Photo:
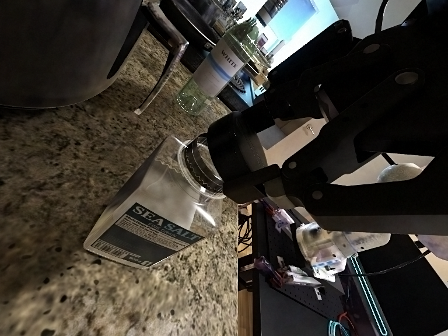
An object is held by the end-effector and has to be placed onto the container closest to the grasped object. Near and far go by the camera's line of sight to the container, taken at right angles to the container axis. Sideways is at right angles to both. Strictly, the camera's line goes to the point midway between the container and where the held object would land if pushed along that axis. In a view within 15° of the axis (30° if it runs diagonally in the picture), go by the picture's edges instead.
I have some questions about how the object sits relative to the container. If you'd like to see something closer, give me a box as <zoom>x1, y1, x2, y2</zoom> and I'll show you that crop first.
<zoom>180, 110, 290, 220</zoom>
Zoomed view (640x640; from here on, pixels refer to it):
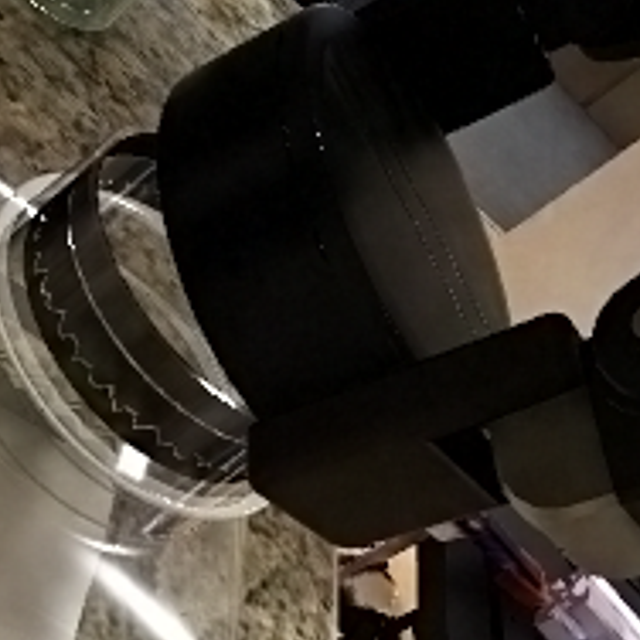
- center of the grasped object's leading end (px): (286, 270)
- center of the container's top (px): (236, 272)
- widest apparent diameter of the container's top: 371 px
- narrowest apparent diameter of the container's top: 182 px
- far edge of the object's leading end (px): (344, 219)
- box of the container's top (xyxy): [90, 124, 361, 434]
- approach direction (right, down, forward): [-0.69, 0.52, 0.50]
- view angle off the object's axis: 66.2°
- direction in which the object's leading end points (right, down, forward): [-0.83, 0.34, 0.45]
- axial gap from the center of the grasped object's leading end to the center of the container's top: 7.3 mm
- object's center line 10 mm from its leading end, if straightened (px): (344, 225)
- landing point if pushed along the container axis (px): (247, 301)
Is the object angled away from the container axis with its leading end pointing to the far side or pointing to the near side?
near side
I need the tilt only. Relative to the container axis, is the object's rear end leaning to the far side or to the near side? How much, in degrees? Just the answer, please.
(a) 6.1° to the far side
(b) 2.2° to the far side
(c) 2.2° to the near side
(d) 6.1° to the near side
b
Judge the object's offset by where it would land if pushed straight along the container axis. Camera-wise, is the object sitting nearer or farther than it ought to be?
nearer
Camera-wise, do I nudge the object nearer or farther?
farther
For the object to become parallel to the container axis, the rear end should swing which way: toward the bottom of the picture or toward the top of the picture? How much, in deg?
13.6° up
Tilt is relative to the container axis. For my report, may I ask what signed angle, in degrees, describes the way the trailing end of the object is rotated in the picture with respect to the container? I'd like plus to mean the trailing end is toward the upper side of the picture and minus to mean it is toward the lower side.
-13.6°
